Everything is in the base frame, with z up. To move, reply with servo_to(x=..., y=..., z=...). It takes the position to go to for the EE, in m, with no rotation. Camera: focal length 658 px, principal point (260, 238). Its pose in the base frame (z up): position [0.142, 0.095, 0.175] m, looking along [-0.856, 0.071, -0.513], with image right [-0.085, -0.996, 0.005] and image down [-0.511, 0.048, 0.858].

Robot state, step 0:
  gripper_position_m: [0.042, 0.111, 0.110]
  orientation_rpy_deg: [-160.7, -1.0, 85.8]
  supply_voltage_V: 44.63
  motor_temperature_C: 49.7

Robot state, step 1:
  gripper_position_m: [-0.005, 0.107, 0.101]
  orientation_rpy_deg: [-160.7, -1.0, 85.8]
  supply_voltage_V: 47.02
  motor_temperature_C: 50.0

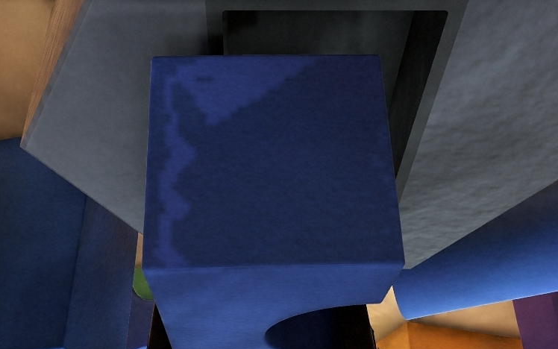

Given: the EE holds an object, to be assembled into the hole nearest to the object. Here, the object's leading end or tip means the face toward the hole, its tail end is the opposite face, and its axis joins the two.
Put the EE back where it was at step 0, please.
servo_to(x=0.042, y=0.111, z=0.110)

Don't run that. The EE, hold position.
servo_to(x=-0.005, y=0.107, z=0.101)

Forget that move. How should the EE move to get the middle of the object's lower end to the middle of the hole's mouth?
servo_to(x=-0.008, y=0.095, z=0.095)

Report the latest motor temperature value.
50.0 C
